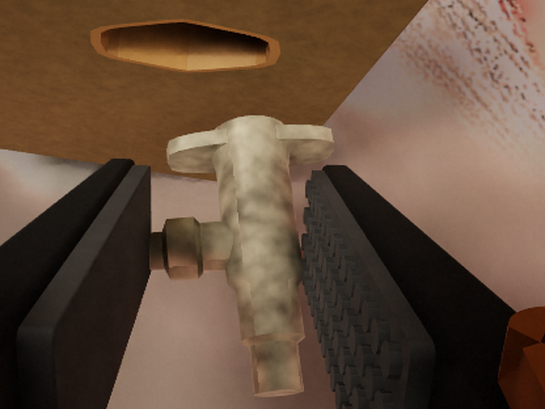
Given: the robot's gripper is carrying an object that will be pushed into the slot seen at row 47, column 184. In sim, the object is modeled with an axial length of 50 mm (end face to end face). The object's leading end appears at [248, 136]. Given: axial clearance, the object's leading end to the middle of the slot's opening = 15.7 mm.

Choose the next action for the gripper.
Swing the object's back end 9° left and 5° farther from the camera, pivoting on its leading end. Shift the object 14.1 mm left and 4.6 mm closer to the camera. Then push it straight in.

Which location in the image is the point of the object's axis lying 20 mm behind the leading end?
[259, 230]

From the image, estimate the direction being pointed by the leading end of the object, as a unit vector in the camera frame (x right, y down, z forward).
[-0.08, -0.92, 0.37]

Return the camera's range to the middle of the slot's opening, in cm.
12.7 cm

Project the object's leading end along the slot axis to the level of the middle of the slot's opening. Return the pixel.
[253, 66]
